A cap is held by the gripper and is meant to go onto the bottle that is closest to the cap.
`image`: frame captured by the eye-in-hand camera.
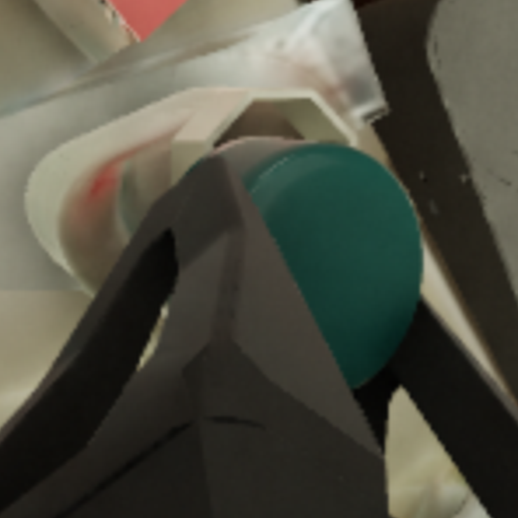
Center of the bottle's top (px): (283, 174)
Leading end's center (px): (255, 250)
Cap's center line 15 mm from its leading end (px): (304, 264)
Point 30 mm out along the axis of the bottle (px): (365, 178)
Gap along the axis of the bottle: 4.9 mm
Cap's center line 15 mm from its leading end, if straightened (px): (293, 258)
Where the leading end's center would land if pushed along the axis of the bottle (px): (244, 248)
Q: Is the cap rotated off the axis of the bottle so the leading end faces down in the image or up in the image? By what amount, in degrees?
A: 2 degrees up
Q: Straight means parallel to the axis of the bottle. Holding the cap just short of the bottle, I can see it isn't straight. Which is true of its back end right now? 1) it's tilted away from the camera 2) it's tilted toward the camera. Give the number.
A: 1
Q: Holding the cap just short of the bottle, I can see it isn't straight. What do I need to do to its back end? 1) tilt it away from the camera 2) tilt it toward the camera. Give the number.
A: 2
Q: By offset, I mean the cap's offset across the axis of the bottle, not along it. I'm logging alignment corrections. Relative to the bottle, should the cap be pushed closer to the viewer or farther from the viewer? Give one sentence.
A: It should be pushed farther from the viewer.
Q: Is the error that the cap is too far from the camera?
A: No
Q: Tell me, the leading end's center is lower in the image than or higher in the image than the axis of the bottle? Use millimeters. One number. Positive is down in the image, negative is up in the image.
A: 12.4
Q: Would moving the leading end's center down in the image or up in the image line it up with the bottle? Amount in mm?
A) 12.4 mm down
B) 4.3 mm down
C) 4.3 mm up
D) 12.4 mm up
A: D
